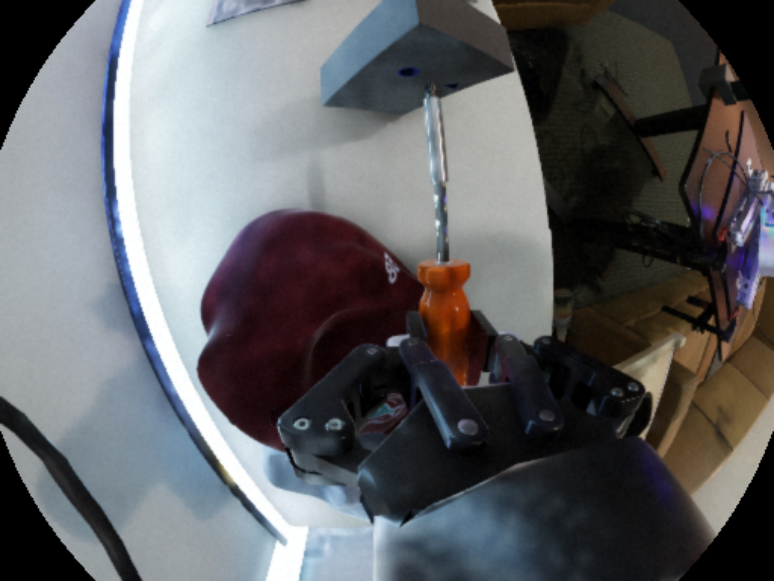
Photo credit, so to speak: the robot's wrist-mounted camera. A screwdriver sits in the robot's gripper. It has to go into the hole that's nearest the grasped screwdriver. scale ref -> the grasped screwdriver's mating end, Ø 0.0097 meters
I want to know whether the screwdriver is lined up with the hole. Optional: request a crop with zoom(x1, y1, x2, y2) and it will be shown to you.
zoom(330, 0, 490, 160)
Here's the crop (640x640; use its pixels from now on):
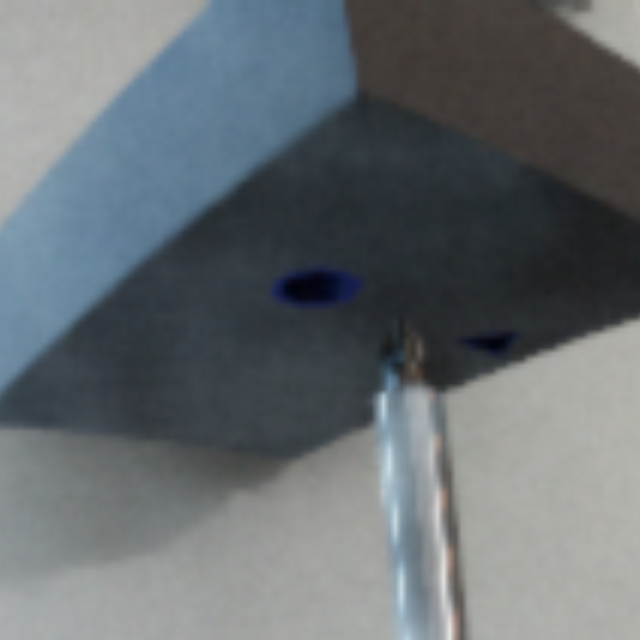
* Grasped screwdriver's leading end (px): (398, 320)
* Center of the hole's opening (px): (316, 288)
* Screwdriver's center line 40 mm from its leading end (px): (427, 582)
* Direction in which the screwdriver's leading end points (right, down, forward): [-0.08, -0.96, -0.28]
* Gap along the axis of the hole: 7.3 mm
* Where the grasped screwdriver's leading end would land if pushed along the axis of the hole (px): (393, 278)
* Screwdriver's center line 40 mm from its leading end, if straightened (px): (425, 582)
